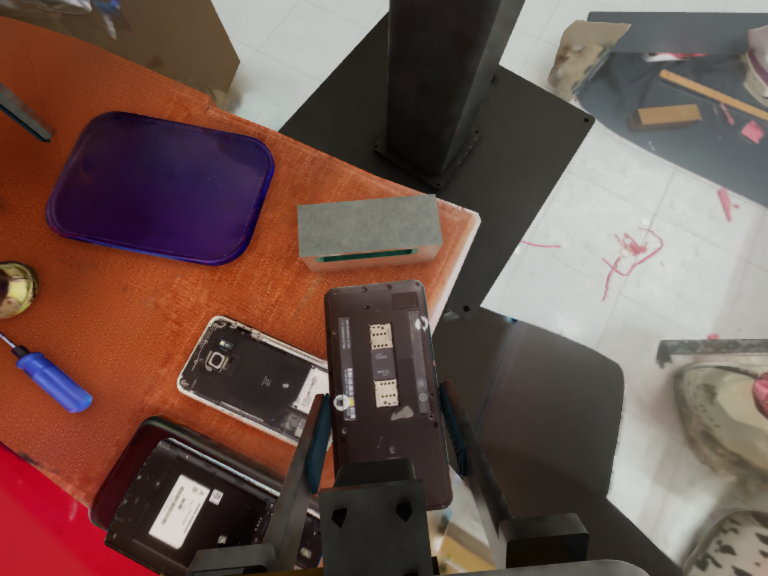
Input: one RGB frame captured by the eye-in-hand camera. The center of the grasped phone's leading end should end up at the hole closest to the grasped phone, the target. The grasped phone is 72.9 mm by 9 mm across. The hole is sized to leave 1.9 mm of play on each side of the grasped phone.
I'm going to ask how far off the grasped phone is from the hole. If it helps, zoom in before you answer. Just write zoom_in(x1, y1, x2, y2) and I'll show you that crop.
zoom_in(160, 186, 550, 576)
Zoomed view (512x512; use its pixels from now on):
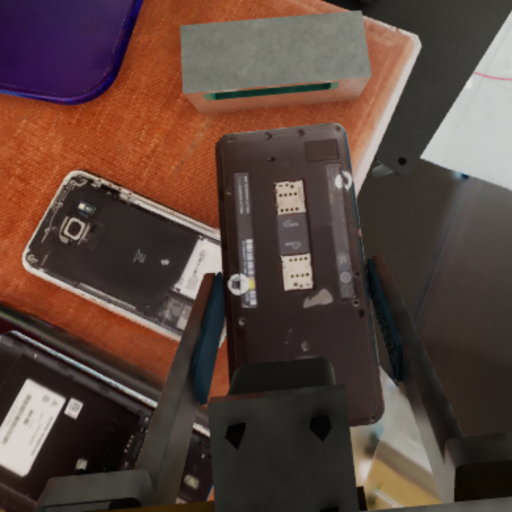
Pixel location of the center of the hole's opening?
(271, 91)
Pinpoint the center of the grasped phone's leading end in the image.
(279, 129)
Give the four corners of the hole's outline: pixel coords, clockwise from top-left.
(209, 93), (332, 82), (329, 89), (213, 100)
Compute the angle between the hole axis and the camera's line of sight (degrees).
71
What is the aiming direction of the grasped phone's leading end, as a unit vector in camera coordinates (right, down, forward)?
[-0.11, -0.97, 0.21]
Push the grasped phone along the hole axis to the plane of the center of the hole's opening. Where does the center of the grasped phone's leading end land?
(274, 77)
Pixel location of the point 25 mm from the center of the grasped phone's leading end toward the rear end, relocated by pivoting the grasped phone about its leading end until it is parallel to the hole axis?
(284, 174)
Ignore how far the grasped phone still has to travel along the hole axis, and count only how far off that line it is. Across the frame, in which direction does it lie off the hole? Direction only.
right
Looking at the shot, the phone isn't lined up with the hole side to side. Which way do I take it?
Left
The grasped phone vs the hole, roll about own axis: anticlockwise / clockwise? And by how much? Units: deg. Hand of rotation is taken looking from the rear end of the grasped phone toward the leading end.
2 degrees anticlockwise
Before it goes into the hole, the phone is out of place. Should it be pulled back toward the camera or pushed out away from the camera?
Pushed out
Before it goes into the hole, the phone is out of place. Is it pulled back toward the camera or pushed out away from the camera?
Pulled back
